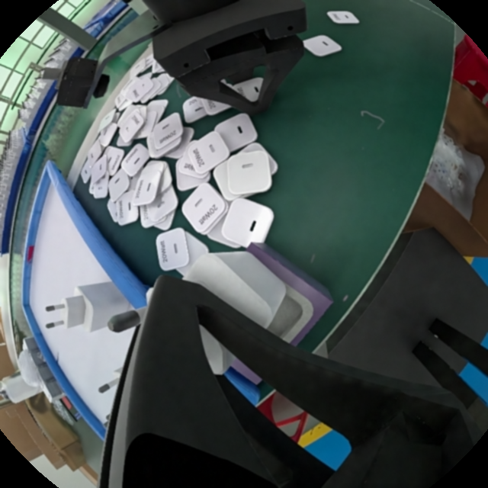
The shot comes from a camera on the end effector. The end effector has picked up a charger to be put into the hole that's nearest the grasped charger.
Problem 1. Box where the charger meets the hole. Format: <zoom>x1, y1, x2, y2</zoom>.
<zoom>110, 150, 360, 400</zoom>
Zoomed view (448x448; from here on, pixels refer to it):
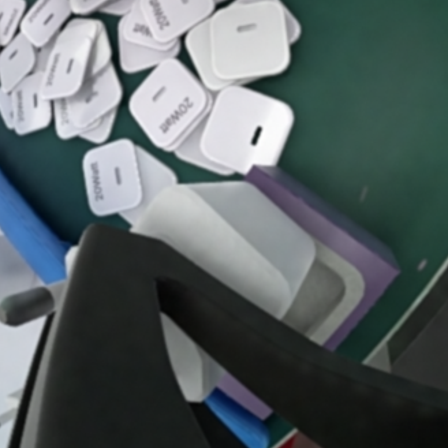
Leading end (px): (245, 251)
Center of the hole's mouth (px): (272, 295)
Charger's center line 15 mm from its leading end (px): (229, 262)
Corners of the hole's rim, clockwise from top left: (259, 215), (354, 285), (284, 366), (198, 300)
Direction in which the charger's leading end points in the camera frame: [0.29, 0.02, 0.96]
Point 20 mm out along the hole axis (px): (255, 318)
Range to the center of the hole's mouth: 11.7 cm
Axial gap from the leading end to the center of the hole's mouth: 2.0 mm
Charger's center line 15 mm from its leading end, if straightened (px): (229, 262)
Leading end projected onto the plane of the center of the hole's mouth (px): (247, 249)
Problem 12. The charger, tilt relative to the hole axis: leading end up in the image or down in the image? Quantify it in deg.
Down, 0.2 deg
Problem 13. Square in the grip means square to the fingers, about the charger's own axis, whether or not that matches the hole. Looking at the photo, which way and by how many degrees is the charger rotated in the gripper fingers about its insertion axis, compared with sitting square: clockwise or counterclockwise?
clockwise, 7.1°
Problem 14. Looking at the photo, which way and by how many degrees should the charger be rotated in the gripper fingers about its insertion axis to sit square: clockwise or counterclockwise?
counterclockwise, 7.1°
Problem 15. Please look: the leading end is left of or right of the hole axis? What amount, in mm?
Left, 8.0 mm
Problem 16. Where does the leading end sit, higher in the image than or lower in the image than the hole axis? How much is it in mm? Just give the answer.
Higher, 13.8 mm
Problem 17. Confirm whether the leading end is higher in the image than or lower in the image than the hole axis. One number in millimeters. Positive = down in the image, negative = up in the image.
-13.8
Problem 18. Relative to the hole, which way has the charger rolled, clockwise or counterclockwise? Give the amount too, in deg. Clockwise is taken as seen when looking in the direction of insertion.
Clockwise, 6.0 deg
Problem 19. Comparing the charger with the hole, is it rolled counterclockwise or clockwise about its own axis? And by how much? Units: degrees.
Clockwise, 6.0 deg
